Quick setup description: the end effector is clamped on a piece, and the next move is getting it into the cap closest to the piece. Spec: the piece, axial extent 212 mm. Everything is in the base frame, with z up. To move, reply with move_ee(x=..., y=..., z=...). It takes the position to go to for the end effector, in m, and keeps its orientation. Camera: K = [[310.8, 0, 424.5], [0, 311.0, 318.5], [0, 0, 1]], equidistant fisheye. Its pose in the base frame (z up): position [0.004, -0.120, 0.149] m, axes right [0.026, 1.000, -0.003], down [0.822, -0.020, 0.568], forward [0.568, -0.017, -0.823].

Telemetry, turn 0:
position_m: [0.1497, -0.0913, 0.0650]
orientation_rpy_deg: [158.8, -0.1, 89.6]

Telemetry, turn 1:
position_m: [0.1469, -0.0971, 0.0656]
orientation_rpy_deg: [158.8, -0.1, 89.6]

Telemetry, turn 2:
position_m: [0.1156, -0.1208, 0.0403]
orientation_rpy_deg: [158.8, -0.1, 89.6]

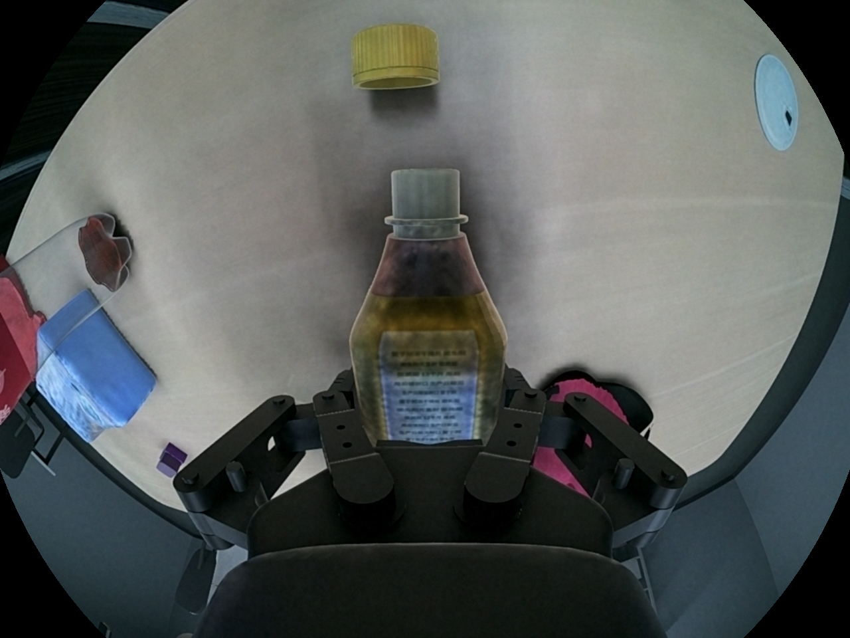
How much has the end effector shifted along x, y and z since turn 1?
[-0.0313, -0.0237, -0.0253]

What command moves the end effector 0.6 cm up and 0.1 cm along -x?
move_ee(x=0.1146, y=-0.1208, z=0.0463)
